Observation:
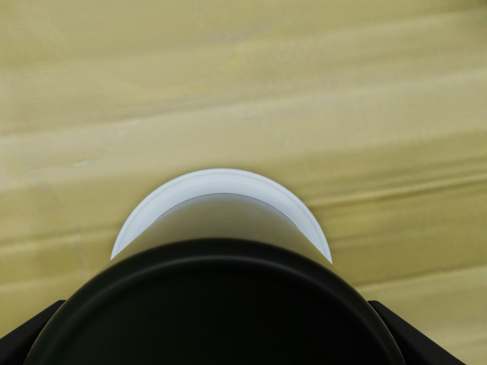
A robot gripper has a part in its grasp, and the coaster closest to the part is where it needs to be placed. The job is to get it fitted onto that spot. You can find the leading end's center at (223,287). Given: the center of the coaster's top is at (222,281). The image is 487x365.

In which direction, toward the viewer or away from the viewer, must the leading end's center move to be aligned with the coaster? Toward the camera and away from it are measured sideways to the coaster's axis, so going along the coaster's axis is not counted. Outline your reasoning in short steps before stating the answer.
Leading end at (223,287), coaster at (222,281)
Gap along the axis ≈ 3.5 mm
Pushed straight on, it lands at (223,285)
Its miss has a component of 4.3 px away from the viewer
Scale that way ≈ 2.29 px/mm
Offset = 4.3 / 2.29 = 1.9 mm
Final answer: Toward
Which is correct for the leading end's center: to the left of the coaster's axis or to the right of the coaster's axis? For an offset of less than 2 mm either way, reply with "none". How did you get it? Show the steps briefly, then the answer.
Leading end at (223,287), coaster at (222,281)
Gap along the axis ≈ 3.5 mm
Pushed straight on, it lands at (223,285)
Its miss has a component of 1.6 px to the right
Scale that way ≈ 2.29 px/mm
Offset = 1.6 / 2.29 = 0.7 mm
Final answer: none
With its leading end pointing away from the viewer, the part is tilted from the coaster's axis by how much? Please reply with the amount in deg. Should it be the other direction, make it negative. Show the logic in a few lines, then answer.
Leading end at (223,287)
50 mm back along its center line: (221,342)
If it were straight, that would be at (221,334)
The difference has a component of 8.4 px away from the viewer
At about 3.31 px/mm, that's 8.4 / 3.31 = 2.5 mm
Its rear end leans asin(2.5 / 50) = 3° that way, so its leading end points toward the viewer
Final answer: -3
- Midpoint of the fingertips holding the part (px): (220,317)
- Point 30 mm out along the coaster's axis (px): (220,303)
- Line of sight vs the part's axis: 19°
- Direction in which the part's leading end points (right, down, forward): [-0.04, -0.06, 1.00]
